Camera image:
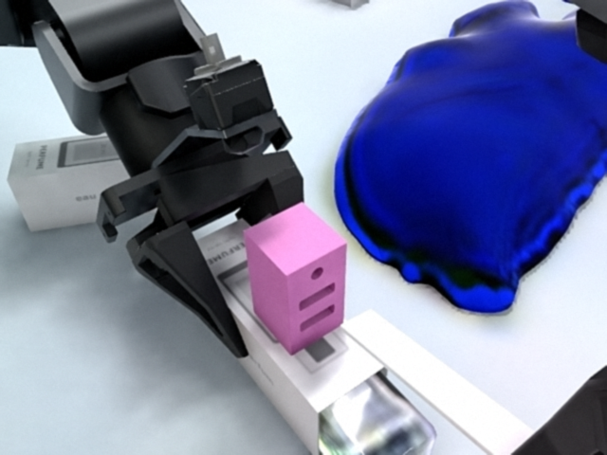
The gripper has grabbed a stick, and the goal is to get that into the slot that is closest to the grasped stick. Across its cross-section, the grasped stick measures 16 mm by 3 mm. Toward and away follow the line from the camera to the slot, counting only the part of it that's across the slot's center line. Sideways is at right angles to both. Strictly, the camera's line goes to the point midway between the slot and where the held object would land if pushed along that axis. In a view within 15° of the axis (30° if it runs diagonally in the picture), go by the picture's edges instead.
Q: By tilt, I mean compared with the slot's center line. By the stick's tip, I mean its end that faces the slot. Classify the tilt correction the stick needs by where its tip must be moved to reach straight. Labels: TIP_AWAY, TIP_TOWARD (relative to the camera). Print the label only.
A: TIP_TOWARD
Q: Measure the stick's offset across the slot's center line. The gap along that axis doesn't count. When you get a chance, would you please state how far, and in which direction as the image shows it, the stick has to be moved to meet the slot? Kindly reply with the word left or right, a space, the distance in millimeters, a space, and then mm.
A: left 4.8 mm
